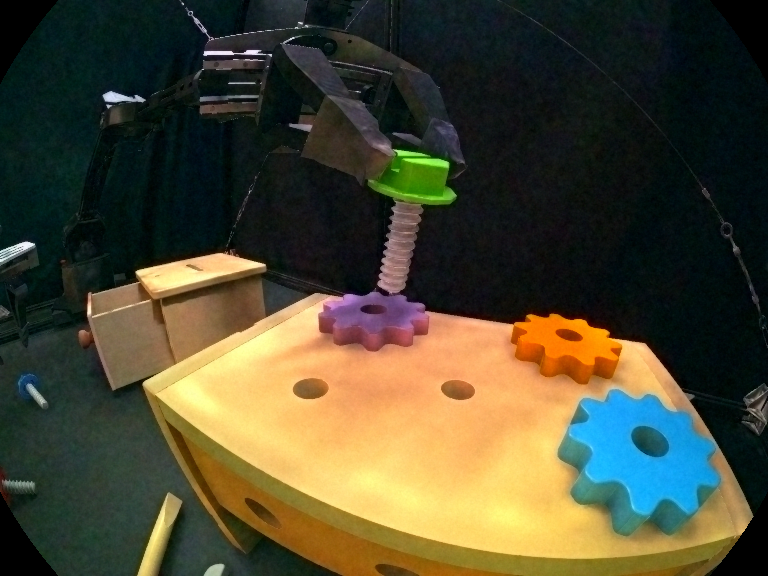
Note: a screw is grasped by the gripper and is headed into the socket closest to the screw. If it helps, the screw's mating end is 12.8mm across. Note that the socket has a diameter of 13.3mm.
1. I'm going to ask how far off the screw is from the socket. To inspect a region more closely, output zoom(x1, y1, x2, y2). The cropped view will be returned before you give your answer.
zoom(260, 150, 460, 350)
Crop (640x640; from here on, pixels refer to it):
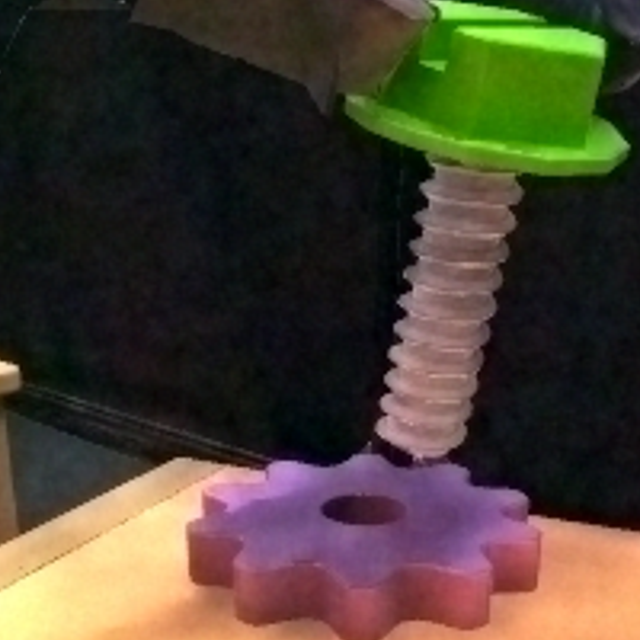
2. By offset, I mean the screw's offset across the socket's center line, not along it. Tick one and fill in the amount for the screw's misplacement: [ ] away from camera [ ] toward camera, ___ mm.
Toward camera, 5.2 mm
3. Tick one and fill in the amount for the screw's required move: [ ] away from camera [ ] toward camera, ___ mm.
Away from camera, 5.2 mm
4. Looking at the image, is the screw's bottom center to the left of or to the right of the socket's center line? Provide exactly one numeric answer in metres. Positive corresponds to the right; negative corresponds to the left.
0.0069
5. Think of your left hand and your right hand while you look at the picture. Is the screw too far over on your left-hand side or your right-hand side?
It's too far over on the right-hand side.
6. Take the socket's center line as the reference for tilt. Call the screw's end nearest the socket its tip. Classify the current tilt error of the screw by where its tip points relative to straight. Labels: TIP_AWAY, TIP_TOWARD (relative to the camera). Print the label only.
TIP_AWAY
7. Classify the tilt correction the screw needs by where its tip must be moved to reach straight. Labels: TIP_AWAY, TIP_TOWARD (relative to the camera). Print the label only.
TIP_TOWARD
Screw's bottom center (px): x=413, y=439
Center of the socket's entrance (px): x=365, y=508
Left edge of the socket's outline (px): x=320, y=507
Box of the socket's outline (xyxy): [321, 493, 408, 525]
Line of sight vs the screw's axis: 56 degrees
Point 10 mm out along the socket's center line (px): x=366, y=445
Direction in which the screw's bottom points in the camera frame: [-0.16, 0.81, 0.56]
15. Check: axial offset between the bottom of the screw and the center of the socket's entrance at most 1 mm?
No
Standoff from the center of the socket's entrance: 0.0128 m
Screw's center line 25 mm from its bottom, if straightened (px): x=419, y=264
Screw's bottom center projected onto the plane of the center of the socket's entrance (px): x=410, y=522
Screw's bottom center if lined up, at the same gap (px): x=366, y=427
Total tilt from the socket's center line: 19 degrees
